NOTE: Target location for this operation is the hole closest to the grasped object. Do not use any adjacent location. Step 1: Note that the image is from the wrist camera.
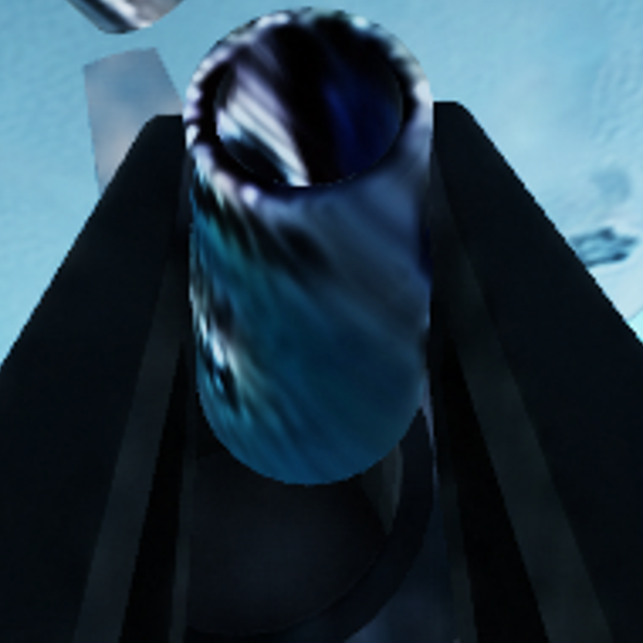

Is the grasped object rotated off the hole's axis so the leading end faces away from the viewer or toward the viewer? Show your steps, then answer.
If it were straight, the grasped object would be seen about 33° from end-on
It's seen about 29° from end-on
Its tail end leans 33 - 29 = 4° toward the viewer, so its leading end points away from the viewer
=> Away
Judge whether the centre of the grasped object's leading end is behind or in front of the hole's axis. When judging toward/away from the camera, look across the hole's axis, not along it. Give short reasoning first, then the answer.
Leading end at (311,366), hole at (248,464)
Gap along the axis ≈ 3.0 mm
Pushed straight in, it lands at (312,389)
Its miss has a component of 70.9 px away from the viewer
Scale that way ≈ 12.49 px/mm
Offset = 70.9 / 12.49 = 5.7 mm
=> Behind
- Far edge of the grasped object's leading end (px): (306,261)
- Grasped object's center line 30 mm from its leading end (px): (309,124)
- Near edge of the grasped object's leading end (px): (317,486)
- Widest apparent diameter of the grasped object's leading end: 228 px
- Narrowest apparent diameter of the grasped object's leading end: 222 px
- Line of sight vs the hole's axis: 30°
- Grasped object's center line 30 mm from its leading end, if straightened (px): (308,96)
